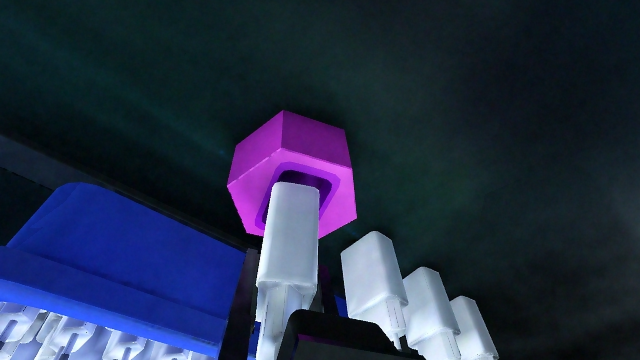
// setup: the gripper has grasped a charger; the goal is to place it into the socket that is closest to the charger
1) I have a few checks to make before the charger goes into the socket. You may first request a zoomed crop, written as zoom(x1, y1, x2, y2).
zoom(190, 70, 480, 360)
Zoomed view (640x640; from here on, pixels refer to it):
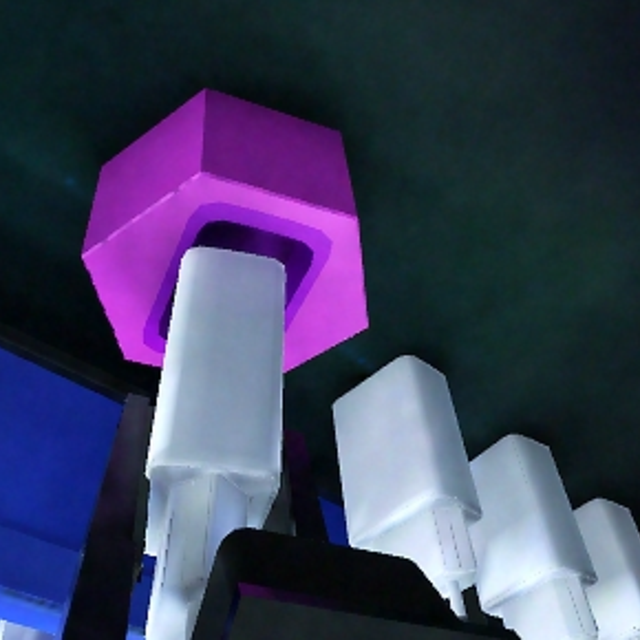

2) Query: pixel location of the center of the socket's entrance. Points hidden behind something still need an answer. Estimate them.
(232, 295)

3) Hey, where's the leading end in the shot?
(224, 305)

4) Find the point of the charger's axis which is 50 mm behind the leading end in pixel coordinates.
(204, 497)

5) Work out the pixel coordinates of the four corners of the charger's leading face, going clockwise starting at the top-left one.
(185, 239), (290, 257), (257, 361), (166, 347)

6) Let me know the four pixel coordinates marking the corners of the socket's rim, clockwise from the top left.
(205, 213), (321, 246), (255, 362), (152, 339)

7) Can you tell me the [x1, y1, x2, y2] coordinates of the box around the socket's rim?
[152, 213, 321, 362]

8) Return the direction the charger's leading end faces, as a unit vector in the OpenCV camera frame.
[0.02, -0.69, 0.72]

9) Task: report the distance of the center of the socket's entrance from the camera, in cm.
18.6 cm

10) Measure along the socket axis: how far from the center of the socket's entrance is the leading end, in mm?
3.6 mm

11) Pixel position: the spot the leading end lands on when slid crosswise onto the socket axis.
(232, 305)

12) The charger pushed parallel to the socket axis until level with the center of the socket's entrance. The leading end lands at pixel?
(224, 294)

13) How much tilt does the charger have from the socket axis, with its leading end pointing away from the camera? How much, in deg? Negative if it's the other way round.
-3

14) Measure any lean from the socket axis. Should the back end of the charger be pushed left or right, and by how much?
Right, 4°

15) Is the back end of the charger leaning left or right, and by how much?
Left, 4°

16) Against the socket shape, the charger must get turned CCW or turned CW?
CW

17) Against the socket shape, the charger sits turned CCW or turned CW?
CCW

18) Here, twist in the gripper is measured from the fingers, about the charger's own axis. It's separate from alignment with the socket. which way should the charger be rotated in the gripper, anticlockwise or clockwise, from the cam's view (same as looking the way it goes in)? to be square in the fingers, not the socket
clockwise

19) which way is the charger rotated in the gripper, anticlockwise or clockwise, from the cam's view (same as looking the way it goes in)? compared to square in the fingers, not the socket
anticlockwise

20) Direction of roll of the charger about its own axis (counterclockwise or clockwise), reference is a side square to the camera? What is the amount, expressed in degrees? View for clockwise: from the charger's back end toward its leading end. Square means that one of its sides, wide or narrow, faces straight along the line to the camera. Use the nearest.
Clockwise, 5 degrees
